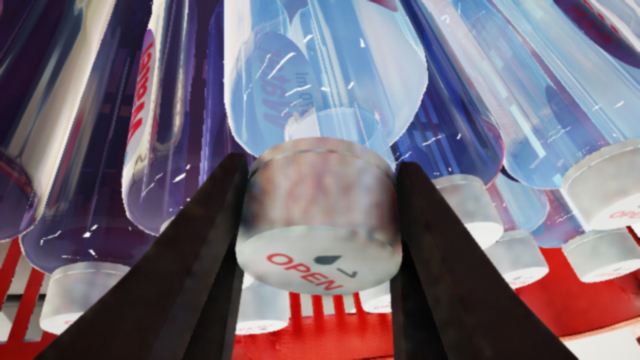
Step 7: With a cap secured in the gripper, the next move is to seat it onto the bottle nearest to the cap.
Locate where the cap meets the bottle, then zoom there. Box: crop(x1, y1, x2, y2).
crop(230, 0, 520, 290)
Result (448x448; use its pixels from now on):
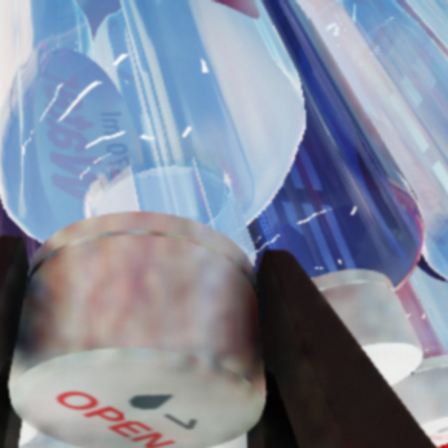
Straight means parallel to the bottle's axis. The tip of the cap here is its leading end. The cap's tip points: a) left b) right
b
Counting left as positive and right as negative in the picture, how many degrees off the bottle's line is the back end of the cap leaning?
10.4°
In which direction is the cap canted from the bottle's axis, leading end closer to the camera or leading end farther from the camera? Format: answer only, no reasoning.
farther
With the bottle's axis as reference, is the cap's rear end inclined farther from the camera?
no
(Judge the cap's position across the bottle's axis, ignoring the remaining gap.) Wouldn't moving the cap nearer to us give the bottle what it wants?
No
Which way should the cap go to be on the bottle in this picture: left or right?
right
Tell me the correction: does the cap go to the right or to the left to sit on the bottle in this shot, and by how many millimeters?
To the right, 5 millimeters
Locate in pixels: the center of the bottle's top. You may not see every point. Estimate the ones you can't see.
(177, 284)
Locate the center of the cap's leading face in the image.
(141, 287)
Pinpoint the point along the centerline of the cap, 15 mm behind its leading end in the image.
(137, 382)
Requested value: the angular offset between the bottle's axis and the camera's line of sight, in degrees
56.4 degrees
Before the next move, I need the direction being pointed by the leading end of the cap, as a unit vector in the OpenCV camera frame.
[0.04, -0.80, 0.60]
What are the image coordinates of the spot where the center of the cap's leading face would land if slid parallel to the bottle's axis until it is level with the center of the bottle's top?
(136, 257)
